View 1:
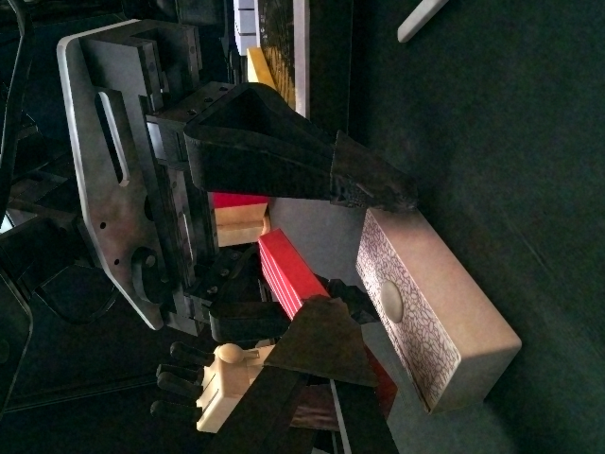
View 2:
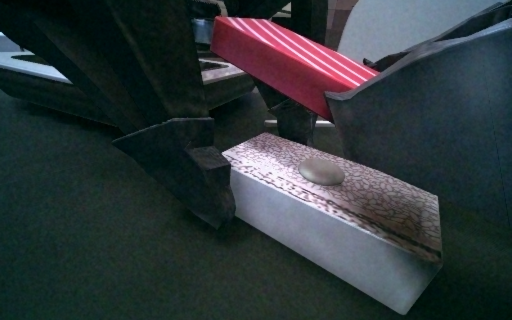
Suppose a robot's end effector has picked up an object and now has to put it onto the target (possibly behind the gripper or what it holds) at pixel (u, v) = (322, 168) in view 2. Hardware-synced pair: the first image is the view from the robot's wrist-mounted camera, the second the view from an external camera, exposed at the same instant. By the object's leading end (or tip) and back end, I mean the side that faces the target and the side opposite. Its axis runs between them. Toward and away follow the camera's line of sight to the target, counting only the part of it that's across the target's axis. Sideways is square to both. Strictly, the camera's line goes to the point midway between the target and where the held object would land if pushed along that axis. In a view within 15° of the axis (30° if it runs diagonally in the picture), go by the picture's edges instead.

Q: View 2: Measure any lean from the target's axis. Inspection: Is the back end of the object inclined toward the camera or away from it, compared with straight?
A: The back end is inclined 8° toward the camera.
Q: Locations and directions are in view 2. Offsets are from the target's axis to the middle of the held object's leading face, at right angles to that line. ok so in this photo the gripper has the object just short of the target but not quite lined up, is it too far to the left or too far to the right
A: too far to the left
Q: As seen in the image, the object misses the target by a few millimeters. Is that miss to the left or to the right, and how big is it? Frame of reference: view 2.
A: To the left, 2.9 mm
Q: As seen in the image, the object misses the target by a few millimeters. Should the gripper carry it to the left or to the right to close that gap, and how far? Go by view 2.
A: To the right, 2.9 mm
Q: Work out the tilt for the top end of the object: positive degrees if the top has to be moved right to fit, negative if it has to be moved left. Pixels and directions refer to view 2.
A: -13°
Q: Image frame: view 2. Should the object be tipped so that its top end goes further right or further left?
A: left
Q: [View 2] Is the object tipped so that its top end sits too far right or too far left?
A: right
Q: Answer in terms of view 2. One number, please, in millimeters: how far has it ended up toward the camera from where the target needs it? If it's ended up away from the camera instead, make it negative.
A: +1.9 mm
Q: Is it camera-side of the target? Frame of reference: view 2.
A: Yes.
